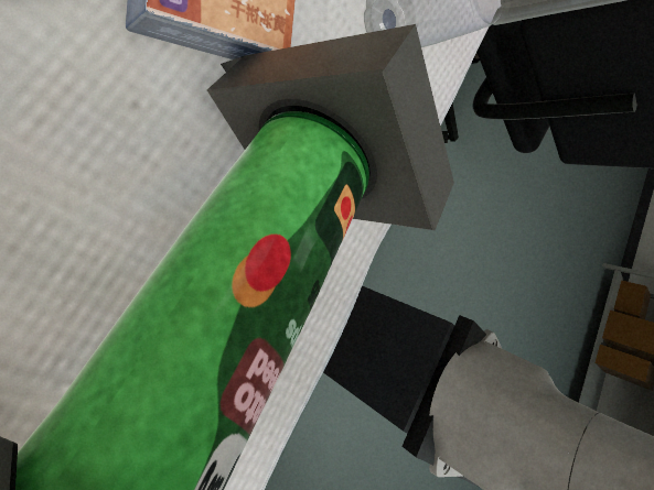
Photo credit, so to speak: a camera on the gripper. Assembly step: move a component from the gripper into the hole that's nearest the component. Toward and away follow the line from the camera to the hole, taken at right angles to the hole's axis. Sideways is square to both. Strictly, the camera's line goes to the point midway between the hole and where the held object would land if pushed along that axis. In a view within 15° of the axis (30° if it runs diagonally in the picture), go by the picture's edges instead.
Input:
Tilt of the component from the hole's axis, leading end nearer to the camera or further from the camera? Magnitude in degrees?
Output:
3.7° further
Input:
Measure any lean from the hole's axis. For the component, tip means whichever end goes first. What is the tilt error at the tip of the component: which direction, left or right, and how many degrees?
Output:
Left, 3.1°
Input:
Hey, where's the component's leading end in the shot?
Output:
(313, 160)
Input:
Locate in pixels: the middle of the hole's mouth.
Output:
(315, 155)
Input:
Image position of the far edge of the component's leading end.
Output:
(293, 187)
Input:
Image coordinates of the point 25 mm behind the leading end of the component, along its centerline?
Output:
(294, 191)
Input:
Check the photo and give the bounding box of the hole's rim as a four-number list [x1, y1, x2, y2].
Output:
[264, 105, 370, 197]
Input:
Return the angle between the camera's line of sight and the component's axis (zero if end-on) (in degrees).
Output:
50.7
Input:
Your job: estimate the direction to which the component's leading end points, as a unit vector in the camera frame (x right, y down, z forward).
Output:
[0.40, -0.70, 0.60]
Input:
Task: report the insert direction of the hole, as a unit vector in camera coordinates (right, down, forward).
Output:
[0.47, -0.69, 0.55]
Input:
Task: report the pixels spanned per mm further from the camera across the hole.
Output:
1.0
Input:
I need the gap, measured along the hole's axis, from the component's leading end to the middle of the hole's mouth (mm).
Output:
4
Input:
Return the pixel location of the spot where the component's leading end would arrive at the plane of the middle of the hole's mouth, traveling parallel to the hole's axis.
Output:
(316, 155)
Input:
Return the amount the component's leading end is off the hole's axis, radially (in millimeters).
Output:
2
